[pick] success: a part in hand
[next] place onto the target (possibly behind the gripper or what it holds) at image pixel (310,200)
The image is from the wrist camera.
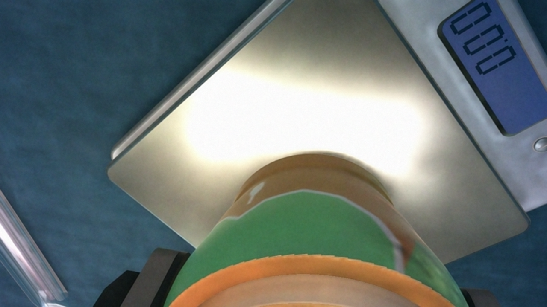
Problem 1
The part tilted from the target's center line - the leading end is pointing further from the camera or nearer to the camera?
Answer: Further
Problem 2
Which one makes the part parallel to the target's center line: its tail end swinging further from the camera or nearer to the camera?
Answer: Further
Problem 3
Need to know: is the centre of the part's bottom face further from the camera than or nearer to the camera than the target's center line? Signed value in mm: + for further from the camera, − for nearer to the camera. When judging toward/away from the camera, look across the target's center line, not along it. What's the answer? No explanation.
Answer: 1.2
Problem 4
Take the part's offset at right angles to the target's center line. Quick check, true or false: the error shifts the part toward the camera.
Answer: False
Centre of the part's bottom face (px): (311, 226)
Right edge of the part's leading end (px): (395, 230)
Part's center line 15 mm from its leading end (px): (311, 261)
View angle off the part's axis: 36°
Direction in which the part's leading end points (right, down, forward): [0.10, -0.42, 0.90]
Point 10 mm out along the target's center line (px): (309, 222)
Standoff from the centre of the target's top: 10.5 mm
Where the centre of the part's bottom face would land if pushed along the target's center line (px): (312, 203)
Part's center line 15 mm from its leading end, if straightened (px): (310, 266)
